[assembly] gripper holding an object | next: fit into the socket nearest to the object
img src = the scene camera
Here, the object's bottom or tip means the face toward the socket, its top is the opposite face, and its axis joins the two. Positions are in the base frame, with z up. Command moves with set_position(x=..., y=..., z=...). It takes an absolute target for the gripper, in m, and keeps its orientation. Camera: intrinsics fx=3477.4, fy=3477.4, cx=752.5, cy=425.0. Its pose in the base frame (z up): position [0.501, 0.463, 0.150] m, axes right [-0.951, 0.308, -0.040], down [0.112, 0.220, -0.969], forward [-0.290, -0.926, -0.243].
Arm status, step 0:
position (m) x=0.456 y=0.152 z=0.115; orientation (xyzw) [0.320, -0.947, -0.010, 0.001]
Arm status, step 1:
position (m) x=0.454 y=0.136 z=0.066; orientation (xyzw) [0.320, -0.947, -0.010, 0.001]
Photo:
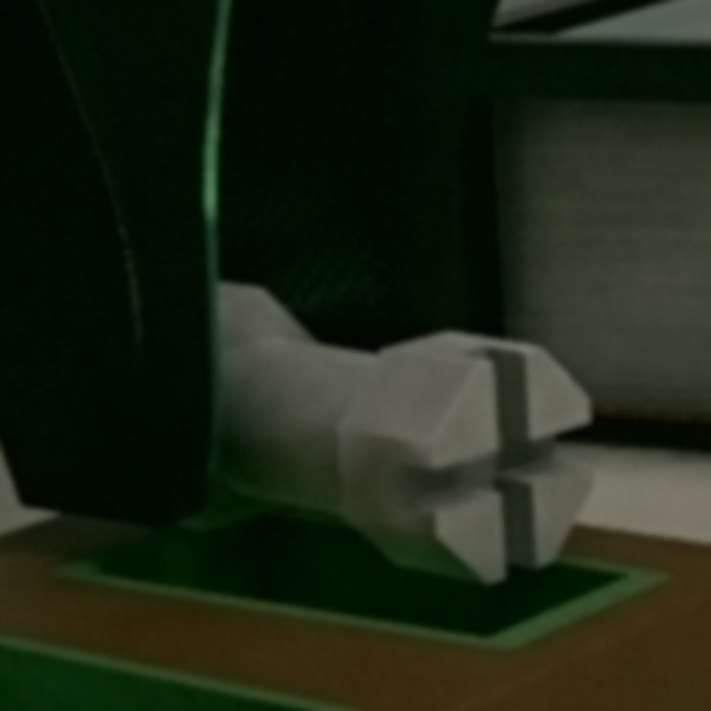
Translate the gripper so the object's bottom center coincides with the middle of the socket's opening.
set_position(x=0.455, y=0.144, z=0.066)

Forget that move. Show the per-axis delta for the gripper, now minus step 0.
x=-0.002 y=-0.016 z=-0.049

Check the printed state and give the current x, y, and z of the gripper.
x=0.454 y=0.136 z=0.066

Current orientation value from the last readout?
[0.320, -0.947, -0.010, 0.001]

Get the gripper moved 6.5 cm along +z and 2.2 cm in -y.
set_position(x=0.454, y=0.114, z=0.131)
